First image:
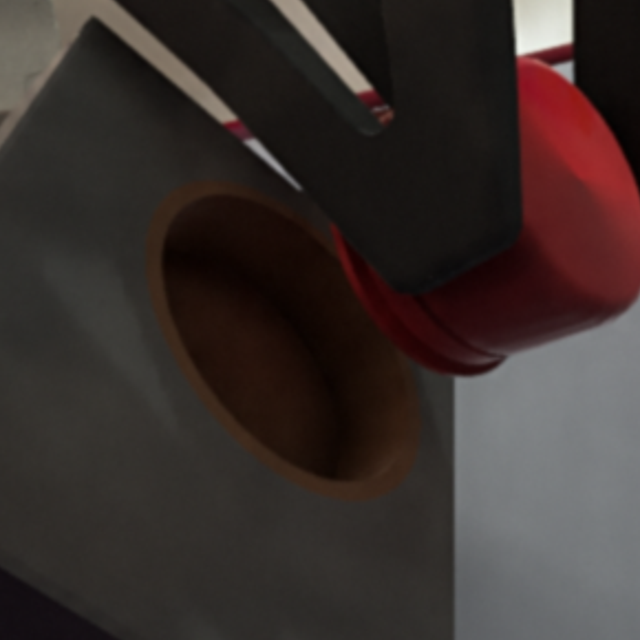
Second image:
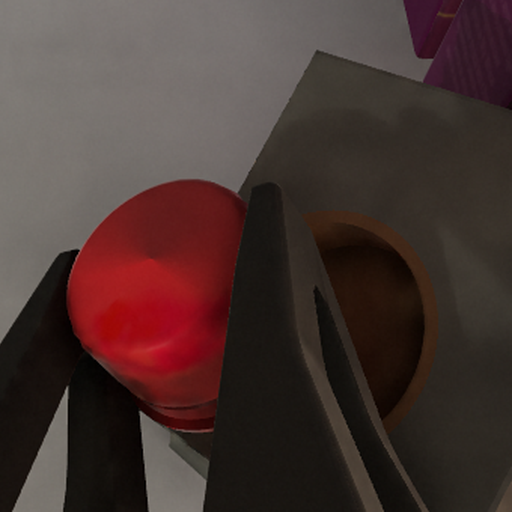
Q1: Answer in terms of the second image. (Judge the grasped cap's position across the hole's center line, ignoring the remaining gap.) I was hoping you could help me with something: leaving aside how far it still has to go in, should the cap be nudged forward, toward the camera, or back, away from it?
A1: forward
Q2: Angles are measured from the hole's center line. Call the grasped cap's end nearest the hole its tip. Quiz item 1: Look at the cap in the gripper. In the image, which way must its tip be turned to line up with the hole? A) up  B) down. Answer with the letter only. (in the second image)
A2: A
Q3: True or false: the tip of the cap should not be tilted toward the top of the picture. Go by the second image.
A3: False
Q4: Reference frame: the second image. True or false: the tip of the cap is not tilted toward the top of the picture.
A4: True
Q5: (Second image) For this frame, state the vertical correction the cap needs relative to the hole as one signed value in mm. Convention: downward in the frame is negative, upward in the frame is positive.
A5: +7 mm
